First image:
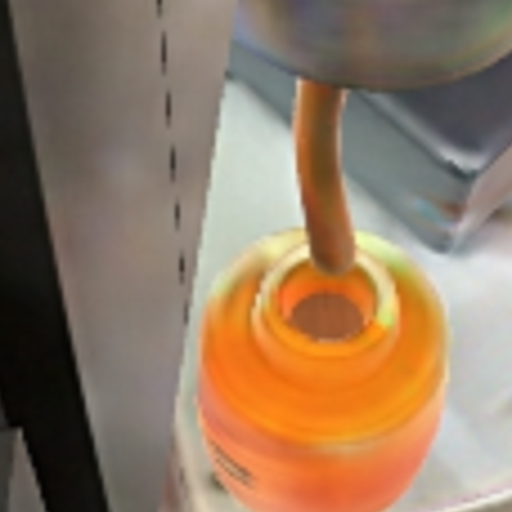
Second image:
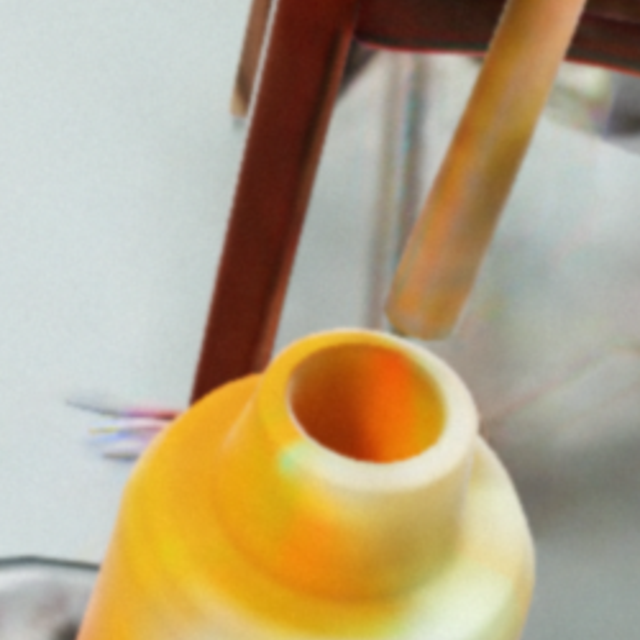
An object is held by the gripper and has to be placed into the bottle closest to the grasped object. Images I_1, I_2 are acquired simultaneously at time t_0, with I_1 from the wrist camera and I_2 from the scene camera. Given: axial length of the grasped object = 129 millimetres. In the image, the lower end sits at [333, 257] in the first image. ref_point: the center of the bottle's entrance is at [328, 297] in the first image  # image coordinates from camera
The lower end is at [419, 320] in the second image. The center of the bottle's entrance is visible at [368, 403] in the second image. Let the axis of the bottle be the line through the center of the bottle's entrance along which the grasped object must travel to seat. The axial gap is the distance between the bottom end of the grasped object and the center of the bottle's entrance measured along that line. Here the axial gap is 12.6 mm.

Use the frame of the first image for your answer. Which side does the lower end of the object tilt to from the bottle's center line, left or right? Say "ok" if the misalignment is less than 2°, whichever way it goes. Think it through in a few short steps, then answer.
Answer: Lower end at [333, 257]
50 mm back along its center line: [347, 103]
If it were straight, that would be at [344, 113]
The difference has a component of 1.5 px right
At about 8.66 px/mm, that's 1.5 / 8.66 = 0.2 mm
Its rear end leans asin(0.2 / 50) = 0° that way
So: ok
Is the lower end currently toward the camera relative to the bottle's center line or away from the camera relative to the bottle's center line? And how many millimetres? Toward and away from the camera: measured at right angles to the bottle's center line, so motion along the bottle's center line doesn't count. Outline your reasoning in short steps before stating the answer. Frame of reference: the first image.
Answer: The first image: lower end at [333, 257], bottle at [328, 297]
The second image: lower end at [419, 320], bottle at [368, 403]
Let g be the gap along the axis, d the offset away from the first image's camera, and s the offset to the right in the first image
s ≈ 0.2 mm
In the first image it looks 6.1 mm out along the axis: 0.32 g + 0.95 d = 6.1
In the second image it looks 8.3 mm out along the axis: 0.69 g - 0.14 d - 0.71 s = 8.3
Solving: g = 12.7 mm, d = 2.2 mm
So: 2.2 mm away
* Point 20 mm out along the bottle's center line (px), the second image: [415, 249]
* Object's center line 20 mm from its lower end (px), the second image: [478, 155]
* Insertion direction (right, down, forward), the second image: [-0.10, 0.68, 0.73]
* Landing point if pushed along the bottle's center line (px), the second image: [389, 414]
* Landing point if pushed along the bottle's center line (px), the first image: [330, 284]
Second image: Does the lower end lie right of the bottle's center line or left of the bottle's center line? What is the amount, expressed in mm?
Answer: 2.1 mm right
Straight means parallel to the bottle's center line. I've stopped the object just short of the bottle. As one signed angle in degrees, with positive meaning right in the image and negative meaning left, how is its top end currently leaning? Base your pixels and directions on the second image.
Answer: 2°
